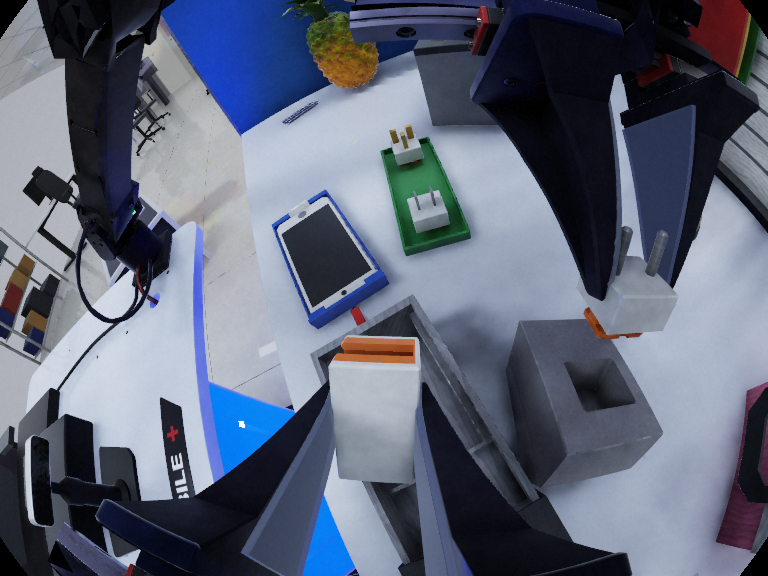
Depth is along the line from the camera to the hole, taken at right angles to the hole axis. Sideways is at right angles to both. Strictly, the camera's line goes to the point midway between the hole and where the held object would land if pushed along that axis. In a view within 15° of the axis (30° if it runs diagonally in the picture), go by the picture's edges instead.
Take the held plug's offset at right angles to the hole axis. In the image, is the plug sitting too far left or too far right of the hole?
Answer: Left
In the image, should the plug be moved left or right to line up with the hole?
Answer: Right
